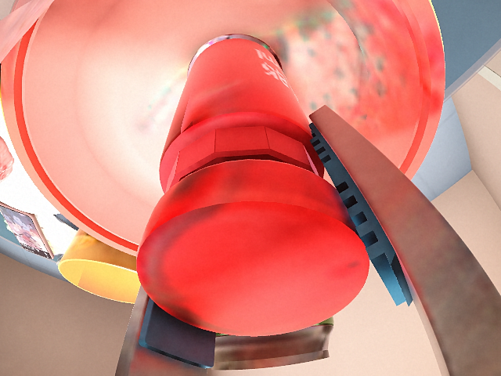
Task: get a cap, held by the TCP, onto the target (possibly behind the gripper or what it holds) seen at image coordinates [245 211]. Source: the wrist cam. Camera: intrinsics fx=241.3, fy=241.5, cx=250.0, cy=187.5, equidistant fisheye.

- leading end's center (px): (252, 251)
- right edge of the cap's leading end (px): (352, 244)
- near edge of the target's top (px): (239, 148)
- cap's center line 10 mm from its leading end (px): (252, 288)
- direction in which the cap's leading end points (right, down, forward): [0.00, -0.56, 0.83]
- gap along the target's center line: 11.6 mm
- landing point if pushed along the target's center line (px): (249, 210)
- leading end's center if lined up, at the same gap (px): (248, 252)
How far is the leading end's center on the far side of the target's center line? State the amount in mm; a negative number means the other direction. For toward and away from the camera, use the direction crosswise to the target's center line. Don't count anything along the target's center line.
-0.2
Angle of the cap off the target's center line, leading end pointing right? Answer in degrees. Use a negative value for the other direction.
4
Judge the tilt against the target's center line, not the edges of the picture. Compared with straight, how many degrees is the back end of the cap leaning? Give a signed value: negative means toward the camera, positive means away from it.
-14°
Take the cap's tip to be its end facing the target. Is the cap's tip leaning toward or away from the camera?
It's leaning away from the camera.
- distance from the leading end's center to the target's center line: 1.0 mm
